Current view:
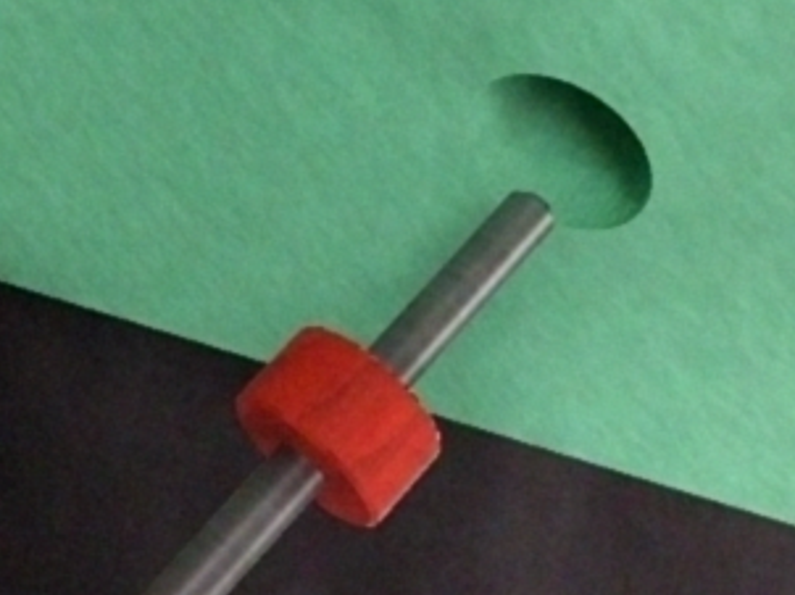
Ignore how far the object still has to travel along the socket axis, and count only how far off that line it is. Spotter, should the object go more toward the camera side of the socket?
No

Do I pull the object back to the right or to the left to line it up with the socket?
left

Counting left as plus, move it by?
1.1 mm

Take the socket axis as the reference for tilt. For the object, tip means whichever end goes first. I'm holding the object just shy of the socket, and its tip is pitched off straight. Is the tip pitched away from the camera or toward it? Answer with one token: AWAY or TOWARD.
TOWARD

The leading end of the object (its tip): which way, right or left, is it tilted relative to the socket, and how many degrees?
Right, 7°

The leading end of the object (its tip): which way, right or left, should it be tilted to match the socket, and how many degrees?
Left, 7°

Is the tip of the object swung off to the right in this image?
Yes.
